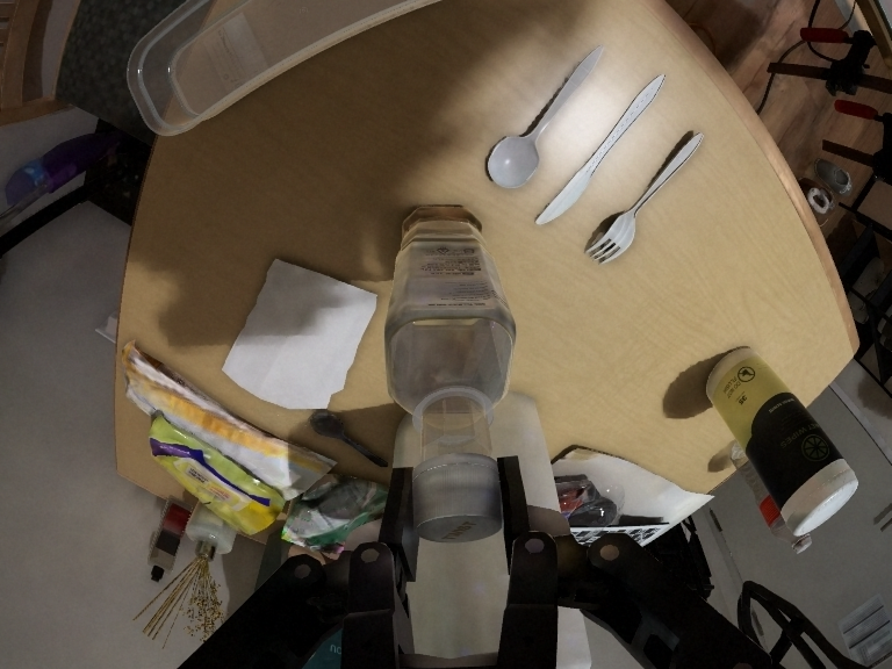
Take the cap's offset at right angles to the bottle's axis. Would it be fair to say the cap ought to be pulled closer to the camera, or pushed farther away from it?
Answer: pulled
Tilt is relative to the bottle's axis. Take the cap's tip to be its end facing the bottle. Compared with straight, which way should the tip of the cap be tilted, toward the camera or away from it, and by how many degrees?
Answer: Away from the camera, 9.6°
